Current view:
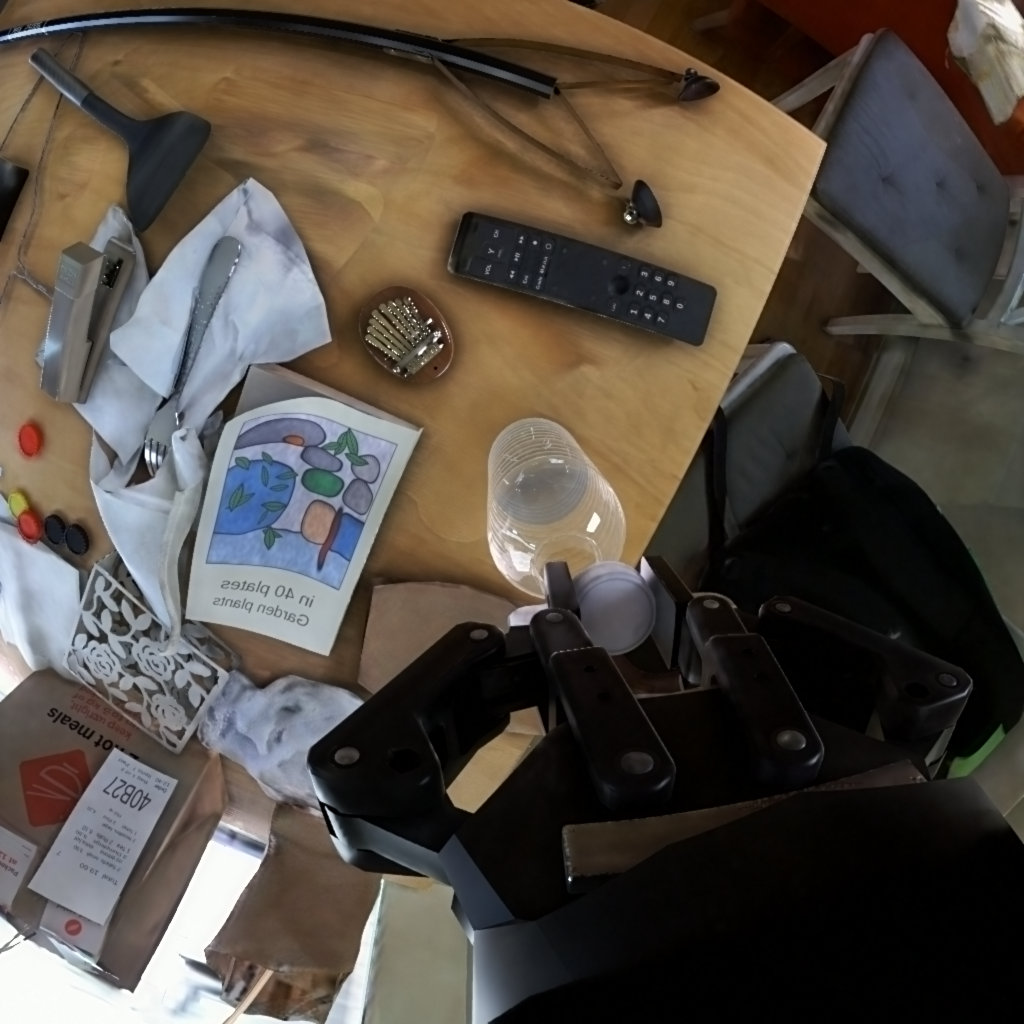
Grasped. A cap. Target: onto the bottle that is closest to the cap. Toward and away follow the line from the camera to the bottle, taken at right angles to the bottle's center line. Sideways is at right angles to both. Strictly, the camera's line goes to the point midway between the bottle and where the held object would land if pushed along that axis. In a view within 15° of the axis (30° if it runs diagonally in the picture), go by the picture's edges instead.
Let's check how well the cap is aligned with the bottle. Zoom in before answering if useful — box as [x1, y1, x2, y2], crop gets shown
[480, 470, 660, 650]
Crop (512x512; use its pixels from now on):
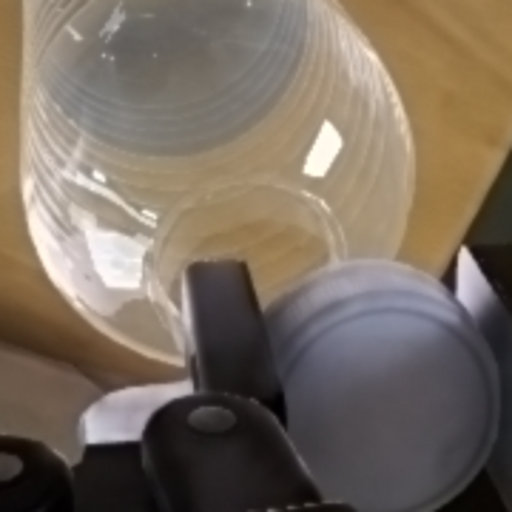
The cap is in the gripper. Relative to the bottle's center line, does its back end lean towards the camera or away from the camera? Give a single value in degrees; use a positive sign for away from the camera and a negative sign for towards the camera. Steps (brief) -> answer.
Leading end at (361,380)
10 mm back along its center line: (378,410)
If it were straight, that would be at (379,424)
The difference has a component of 13.2 px towards the camera
At about 7.85 px/mm, that's 13.2 / 7.85 = 1.7 mm
Its back end leans asin(1.7 / 10) = 10° that way, so its leading end points away from the camera
Final answer: -10
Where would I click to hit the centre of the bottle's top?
(248,273)
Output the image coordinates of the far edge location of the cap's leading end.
(399,486)
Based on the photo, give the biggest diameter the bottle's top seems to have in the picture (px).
205
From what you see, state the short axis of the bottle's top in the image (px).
184
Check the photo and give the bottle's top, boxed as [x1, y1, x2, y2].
[146, 177, 348, 363]
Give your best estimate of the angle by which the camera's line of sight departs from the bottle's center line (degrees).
26
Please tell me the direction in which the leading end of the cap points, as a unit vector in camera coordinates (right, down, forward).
[-0.01, -0.15, 0.99]
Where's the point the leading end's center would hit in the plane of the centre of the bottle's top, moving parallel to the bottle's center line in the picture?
(308,254)
